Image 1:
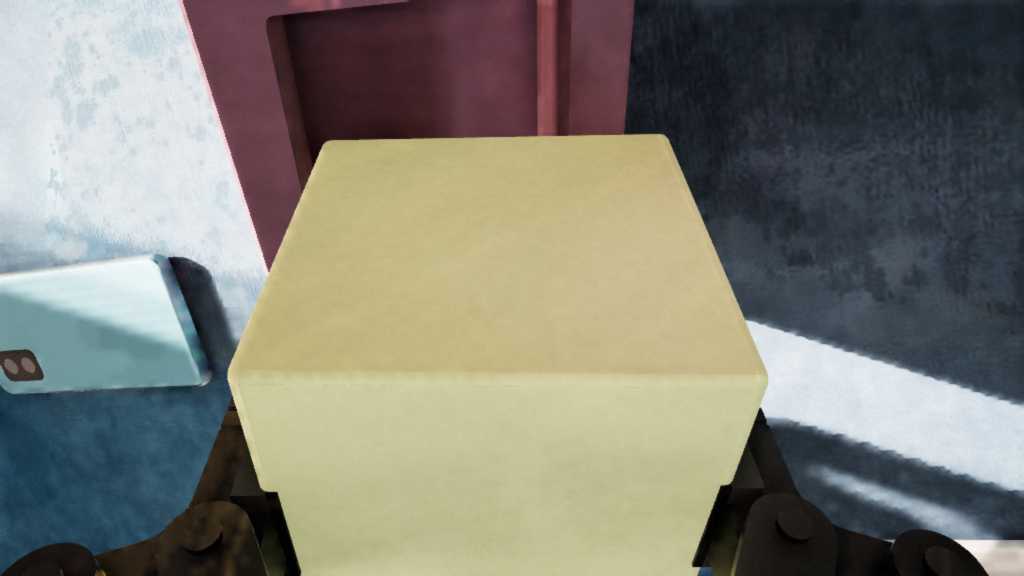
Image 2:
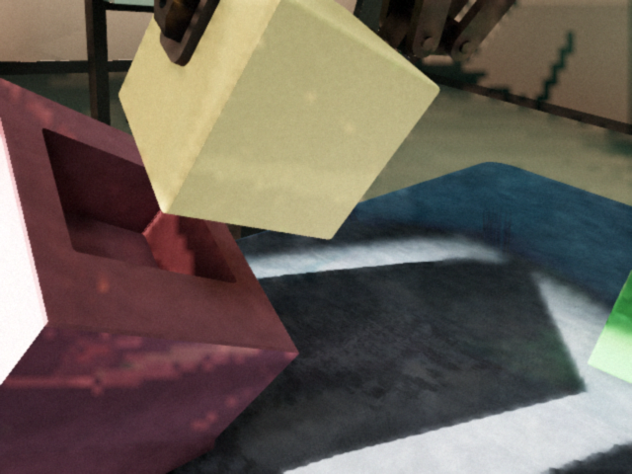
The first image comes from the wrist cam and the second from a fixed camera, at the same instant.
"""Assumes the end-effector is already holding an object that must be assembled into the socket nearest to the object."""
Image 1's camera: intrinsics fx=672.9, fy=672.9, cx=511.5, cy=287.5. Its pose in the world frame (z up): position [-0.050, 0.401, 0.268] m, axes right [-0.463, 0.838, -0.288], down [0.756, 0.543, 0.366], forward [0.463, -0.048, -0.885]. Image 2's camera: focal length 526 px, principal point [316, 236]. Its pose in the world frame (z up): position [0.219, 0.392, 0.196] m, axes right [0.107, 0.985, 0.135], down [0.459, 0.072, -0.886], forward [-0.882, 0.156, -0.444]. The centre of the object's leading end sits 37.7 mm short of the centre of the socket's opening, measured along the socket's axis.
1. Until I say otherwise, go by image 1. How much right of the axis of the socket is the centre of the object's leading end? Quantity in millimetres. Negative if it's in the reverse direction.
5.1
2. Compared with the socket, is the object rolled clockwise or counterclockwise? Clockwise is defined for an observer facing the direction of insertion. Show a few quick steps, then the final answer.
Across its leading end, its midline runs from [337, 275] to [643, 272]
Matched to the socket, that would run from [338, 281] to [644, 266]
So it's rolled about 3° clockwise
Final answer: Clockwise
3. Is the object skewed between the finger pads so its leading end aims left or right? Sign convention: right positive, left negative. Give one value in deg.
0
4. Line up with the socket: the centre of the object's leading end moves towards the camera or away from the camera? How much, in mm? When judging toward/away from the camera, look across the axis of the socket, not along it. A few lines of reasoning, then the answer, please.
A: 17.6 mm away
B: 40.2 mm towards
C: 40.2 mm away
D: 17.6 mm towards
Image 1: leading end at [492, 273], socket at [434, 147]
Image 2: leading end at [224, 170], socket at [141, 208]
Let g be the gap along the axis, d the offset away from image 1's camera, and s the offset to the right in image 1
s ≈ 5.1 mm
In image 1 it looks 32.2 mm out along the axis: 0.44 g + 0.9 d - 0.03 s = 32.2
In image 2 it looks 29.9 mm out along the axis: 0.9 g - 0.31 d + 0.31 s = 29.9
Solving: g = 37.5 mm, d = 17.6 mm
Final answer: D
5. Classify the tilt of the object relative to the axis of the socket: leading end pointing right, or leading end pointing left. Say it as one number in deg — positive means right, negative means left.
9
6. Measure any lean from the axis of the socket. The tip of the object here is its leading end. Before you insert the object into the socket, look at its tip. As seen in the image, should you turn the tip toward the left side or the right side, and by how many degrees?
The left side, 9 degrees
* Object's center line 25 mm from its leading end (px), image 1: [494, 344]
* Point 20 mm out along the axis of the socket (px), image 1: [443, 182]
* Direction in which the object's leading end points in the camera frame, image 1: [-0.04, -0.62, 0.79]
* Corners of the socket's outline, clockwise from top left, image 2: [35, 123], [183, 182], [240, 288], [73, 250]
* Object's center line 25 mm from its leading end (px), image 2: [255, 116]
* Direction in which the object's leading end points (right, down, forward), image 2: [-0.53, 0.74, 0.41]
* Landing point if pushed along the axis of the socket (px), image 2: [169, 239]
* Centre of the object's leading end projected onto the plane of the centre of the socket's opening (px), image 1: [467, 196]
